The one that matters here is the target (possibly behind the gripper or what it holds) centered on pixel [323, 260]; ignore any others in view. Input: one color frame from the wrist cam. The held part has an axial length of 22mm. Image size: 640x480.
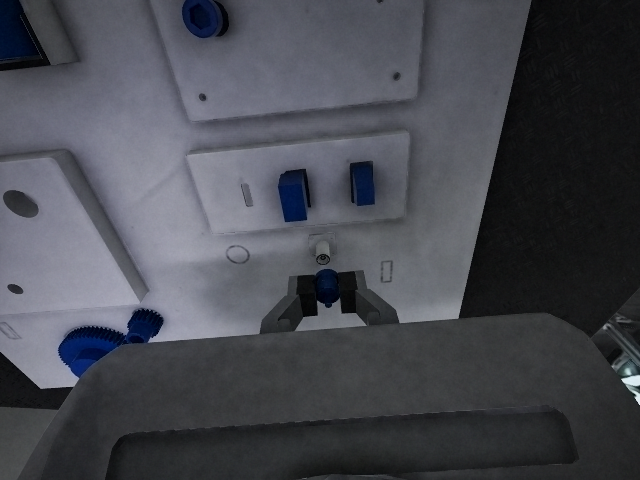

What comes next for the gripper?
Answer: Move the held part 0.002 m to the left and 0.004 m nearer to the camera. Then push it straight on.
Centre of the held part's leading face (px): (326, 277)
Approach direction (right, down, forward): [-0.01, -0.57, 0.82]
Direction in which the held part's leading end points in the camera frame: [-0.02, -0.58, 0.81]
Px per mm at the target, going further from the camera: 1.3
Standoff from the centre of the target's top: 0.011 m
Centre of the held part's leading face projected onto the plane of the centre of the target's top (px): (326, 265)
